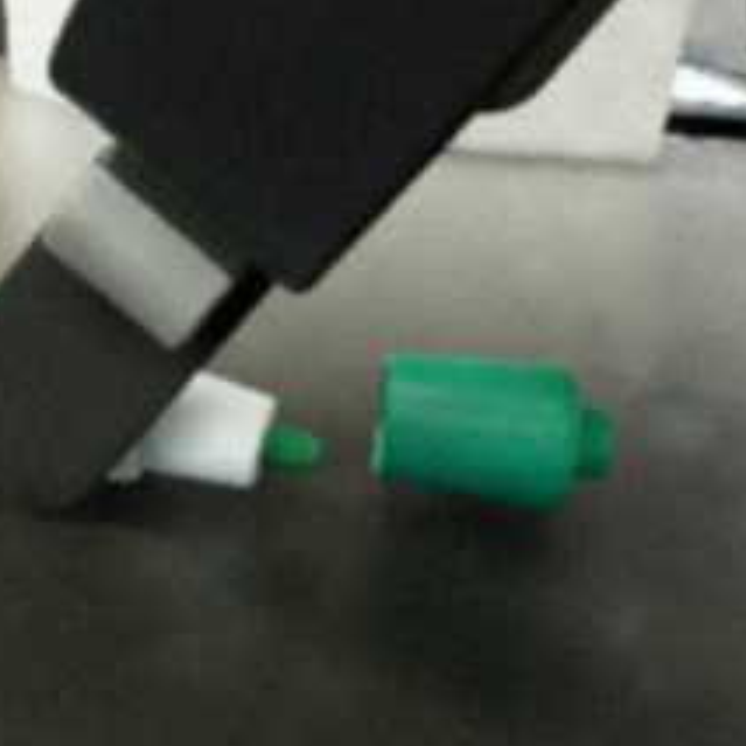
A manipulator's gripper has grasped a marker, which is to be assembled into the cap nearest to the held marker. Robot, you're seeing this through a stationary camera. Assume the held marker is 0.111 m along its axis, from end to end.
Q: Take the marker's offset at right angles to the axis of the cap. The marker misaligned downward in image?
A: Yes
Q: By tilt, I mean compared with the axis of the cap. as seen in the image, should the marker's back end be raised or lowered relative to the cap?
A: it should be lowered.
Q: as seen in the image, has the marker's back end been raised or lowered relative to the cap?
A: it's been raised.
